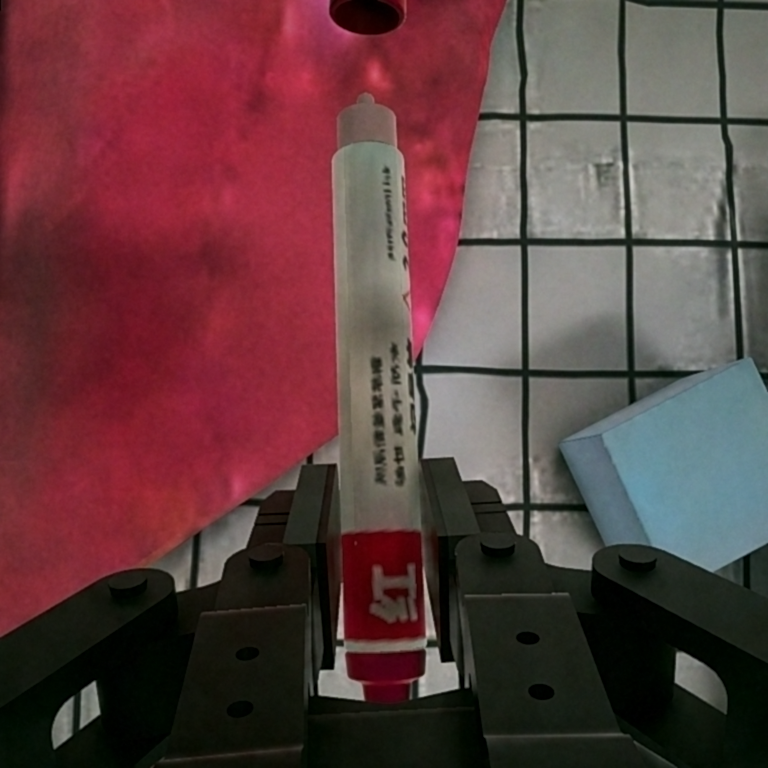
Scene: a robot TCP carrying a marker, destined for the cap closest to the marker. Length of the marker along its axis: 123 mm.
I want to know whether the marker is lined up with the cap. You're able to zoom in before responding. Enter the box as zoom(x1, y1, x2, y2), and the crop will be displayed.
zoom(190, 0, 560, 370)
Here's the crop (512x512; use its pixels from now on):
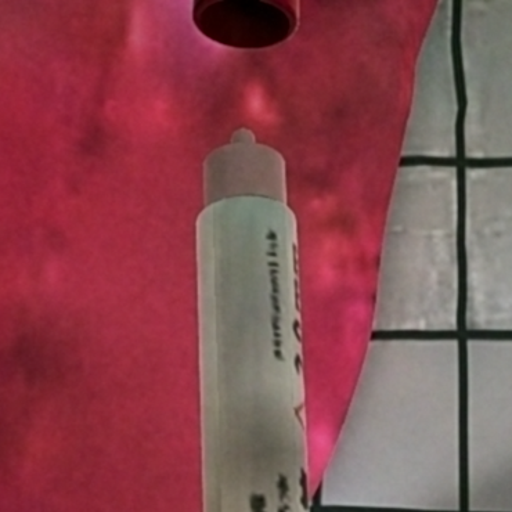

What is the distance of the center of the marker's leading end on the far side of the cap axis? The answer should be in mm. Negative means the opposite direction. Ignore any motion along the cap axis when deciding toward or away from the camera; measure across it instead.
2.3

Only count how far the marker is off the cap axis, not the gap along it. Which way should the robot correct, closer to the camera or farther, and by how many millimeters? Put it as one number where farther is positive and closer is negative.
-2.3 mm

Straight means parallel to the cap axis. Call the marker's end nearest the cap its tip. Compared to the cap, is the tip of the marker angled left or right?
Left.

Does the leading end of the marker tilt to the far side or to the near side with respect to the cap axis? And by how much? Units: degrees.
Far side, 8°

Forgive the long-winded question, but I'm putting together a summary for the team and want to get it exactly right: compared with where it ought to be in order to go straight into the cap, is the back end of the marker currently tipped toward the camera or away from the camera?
Toward

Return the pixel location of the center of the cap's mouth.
[244, 23]

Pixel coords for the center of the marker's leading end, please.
[242, 130]

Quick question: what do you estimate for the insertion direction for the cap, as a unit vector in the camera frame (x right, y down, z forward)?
[0.05, -0.99, 0.09]

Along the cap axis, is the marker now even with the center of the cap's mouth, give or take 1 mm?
No

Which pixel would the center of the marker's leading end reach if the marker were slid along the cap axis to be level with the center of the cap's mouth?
[248, 31]

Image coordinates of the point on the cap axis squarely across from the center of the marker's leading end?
[239, 123]
